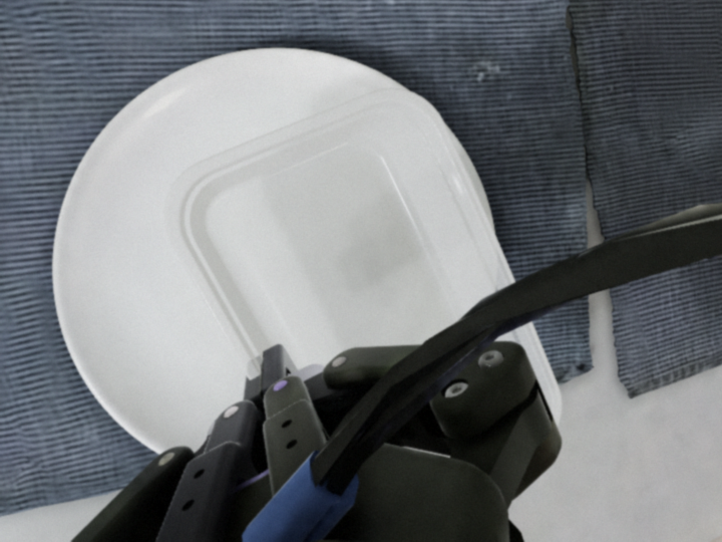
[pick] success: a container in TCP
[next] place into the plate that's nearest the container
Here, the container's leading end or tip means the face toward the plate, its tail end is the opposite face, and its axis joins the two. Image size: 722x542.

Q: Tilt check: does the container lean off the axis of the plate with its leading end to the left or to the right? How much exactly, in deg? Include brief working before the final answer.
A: Leading end at (356, 301)
50 mm back along its center line: (390, 328)
If it were straight, that would be at (387, 325)
The difference has a component of 3.1 px to the right
At about 2.73 px/mm, that's 3.1 / 2.73 = 1.1 mm
Its tail end leans asin(1.1 / 50) = 1° that way, so its leading end points to the left
So: 1° left

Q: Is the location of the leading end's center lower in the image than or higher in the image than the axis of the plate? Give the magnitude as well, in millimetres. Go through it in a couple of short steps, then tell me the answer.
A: Leading end at (356, 301), plate at (300, 271)
Gap along the axis ≈ 7.9 mm
Pushed straight in, it lands at (352, 298)
Its miss has a component of 29.9 px toward the bottom of the picture
Scale that way ≈ 2.16 px/mm
Offset = 29.9 / 2.16 = 13.8 mm
So: 13.8 mm lower

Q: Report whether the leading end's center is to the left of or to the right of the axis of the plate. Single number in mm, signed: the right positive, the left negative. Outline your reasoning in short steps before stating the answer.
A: Leading end at (356, 301), plate at (300, 271)
Gap along the axis ≈ 7.9 mm
Pushed straight in, it lands at (352, 298)
Its miss has a component of 52.0 px to the right
Scale that way ≈ 2.17 px/mm
Offset = 52.0 / 2.17 = 24.0 mm
So: 24.0

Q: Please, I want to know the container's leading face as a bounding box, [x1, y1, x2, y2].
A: [196, 126, 484, 468]

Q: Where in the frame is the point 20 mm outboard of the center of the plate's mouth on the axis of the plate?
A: (305, 276)

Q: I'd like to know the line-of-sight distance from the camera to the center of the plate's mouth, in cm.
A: 22.0 cm

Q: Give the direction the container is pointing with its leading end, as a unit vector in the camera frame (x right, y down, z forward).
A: [-0.30, -0.09, 0.95]
